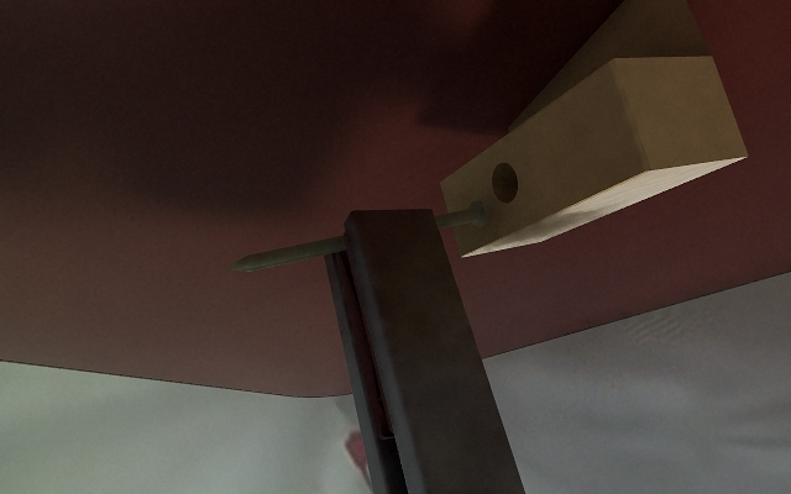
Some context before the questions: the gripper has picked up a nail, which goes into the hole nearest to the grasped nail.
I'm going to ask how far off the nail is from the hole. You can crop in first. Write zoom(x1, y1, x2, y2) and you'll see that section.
zoom(370, 120, 550, 300)
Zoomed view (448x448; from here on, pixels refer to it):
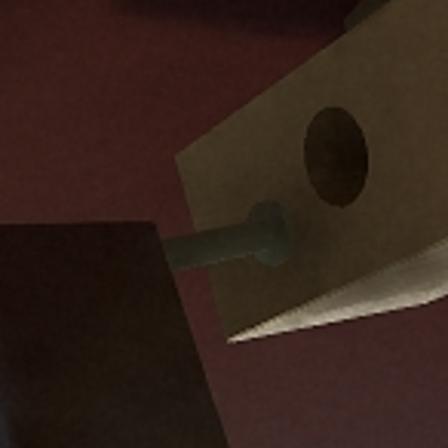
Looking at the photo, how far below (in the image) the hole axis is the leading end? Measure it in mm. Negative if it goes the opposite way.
5.9
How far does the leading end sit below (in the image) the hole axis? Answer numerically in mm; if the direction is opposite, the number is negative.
5.9
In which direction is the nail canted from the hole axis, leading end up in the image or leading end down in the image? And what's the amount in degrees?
2 deg up
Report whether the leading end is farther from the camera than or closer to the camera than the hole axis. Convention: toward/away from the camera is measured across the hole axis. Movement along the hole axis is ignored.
farther
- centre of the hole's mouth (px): (335, 156)
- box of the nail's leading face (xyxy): [253, 200, 296, 263]
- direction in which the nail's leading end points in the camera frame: [0.83, -0.19, 0.51]
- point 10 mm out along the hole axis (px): (243, 169)
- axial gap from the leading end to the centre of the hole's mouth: 3.7 mm
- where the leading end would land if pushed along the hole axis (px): (306, 226)
